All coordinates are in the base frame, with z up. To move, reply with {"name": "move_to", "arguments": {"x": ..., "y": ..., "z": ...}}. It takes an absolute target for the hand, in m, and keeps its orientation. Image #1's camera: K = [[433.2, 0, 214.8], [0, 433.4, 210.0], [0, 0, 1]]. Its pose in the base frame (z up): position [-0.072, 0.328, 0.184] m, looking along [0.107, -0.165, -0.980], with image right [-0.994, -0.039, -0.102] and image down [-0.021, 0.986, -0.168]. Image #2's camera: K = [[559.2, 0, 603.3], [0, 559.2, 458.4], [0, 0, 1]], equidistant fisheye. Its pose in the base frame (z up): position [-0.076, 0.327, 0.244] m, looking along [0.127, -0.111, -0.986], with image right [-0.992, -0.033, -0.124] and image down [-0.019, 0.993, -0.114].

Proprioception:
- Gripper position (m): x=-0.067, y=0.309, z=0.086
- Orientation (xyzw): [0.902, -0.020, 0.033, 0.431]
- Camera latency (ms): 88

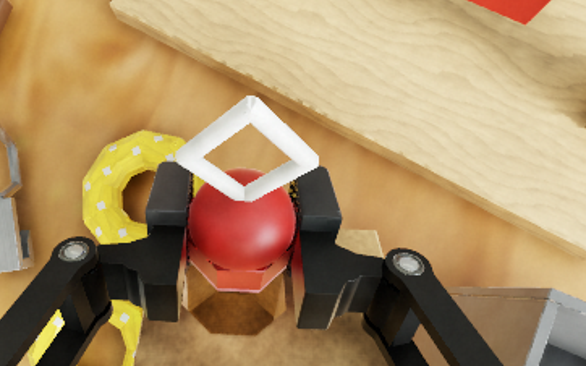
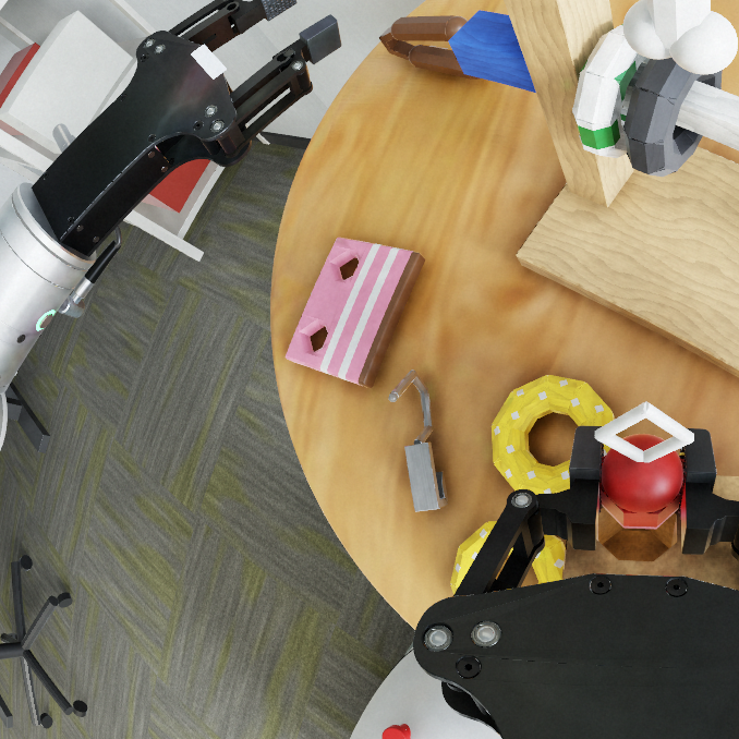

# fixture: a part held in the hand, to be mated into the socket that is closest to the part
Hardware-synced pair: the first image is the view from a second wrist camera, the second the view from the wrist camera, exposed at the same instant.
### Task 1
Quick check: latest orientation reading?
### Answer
[0.902, -0.020, 0.033, 0.431]
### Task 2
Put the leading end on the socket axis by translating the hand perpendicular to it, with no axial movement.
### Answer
{"name": "move_to", "arguments": {"x": -0.067, "y": 0.316, "z": 0.091}}
